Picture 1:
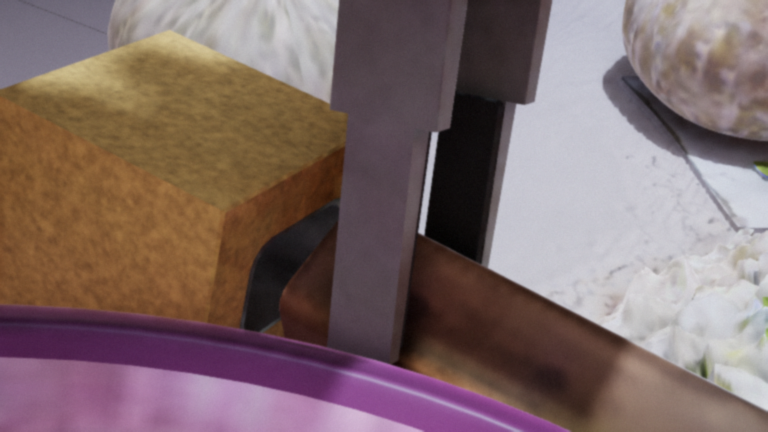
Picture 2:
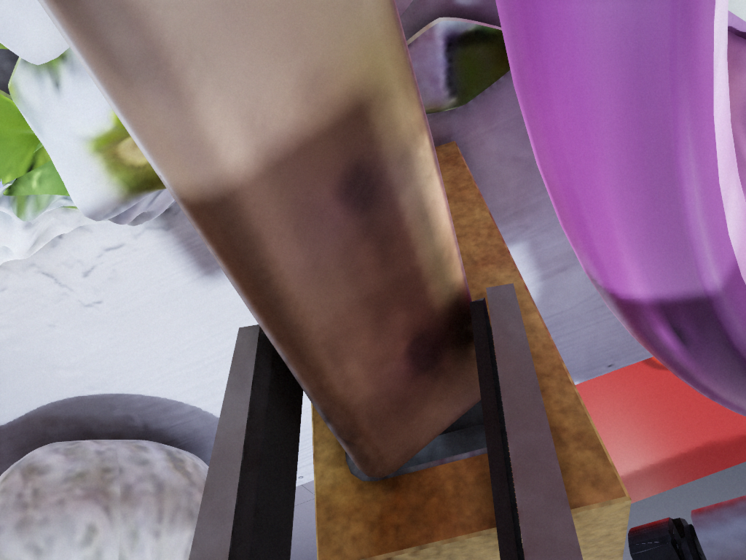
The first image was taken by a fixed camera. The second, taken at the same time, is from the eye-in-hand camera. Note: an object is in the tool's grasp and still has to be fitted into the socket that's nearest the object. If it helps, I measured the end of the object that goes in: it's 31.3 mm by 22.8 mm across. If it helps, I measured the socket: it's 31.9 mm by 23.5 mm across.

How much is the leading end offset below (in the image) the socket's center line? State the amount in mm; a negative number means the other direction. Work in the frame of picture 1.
-1.8
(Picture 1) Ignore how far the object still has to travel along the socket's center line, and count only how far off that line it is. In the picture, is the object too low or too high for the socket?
It's too high in the picture.
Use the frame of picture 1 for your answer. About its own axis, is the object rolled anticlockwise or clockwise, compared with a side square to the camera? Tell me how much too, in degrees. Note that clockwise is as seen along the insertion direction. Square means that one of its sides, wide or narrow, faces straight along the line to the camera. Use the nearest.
Clockwise, 27°
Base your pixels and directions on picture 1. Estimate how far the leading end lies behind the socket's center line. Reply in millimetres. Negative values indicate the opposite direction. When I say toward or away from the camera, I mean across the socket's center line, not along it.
1.8
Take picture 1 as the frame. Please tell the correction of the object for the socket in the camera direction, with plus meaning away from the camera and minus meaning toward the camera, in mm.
-1.8 mm
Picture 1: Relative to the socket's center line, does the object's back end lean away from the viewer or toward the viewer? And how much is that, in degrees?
Away, 1°
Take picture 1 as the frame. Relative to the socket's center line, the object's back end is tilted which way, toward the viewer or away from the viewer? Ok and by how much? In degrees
Away, 1°
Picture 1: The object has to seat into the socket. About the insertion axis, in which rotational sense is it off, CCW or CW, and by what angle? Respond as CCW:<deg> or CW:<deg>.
CCW:27
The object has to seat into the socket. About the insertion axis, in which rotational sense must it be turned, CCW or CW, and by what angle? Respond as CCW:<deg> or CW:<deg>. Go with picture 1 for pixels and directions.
CW:27
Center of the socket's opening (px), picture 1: [293, 269]
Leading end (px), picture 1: [319, 273]
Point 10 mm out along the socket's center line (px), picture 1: [332, 289]
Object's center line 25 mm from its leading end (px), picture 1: [420, 326]
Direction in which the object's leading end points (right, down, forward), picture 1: [-0.84, -0.42, 0.34]
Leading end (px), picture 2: [405, 400]
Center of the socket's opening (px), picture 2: [422, 408]
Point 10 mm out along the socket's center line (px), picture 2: [411, 381]
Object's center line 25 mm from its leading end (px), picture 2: [369, 321]
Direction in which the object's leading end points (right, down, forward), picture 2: [0.29, 0.69, 0.67]
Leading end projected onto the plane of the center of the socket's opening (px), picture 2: [411, 412]
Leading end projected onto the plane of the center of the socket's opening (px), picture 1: [300, 263]
